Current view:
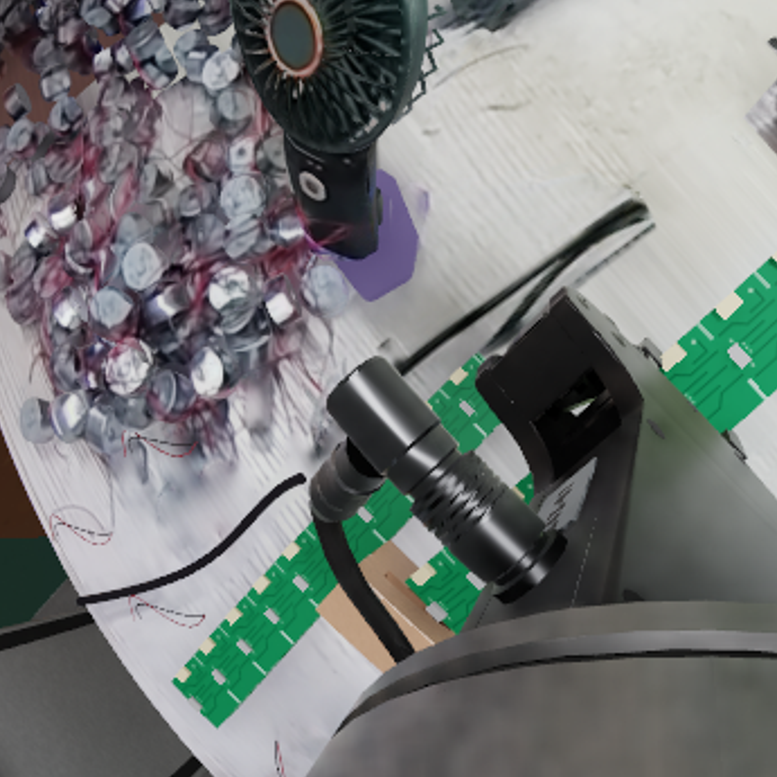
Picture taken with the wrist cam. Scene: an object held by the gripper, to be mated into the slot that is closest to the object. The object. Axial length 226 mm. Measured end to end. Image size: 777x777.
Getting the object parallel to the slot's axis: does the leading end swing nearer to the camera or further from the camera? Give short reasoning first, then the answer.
If it were straight, the object would be seen about 64° from end-on
It's seen about 52° from end-on
Its rear end leans 64 - 52 = 12° nearer to the camera, so its leading end points further from the camera
Answer: nearer
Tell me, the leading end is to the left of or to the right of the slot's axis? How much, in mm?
right, 5.5 mm
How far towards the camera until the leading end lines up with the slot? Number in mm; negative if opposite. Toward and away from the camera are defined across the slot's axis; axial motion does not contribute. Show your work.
Leading end at [433, 614], slot at [420, 605]
Gap along the axis ≈ 3.2 mm
Pushed straight in, it lands at [428, 619]
Its miss has a component of 5.0 px nearer to the camera
Scale that way ≈ 1.18 px/mm
Offset = 5.0 / 1.18 = 4.2 mm
Answer: -4.2
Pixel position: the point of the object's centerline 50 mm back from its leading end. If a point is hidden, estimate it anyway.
[528, 537]
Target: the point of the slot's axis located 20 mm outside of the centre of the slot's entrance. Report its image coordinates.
[454, 569]
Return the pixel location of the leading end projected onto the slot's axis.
[425, 599]
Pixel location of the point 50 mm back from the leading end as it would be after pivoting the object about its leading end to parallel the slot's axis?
[525, 519]
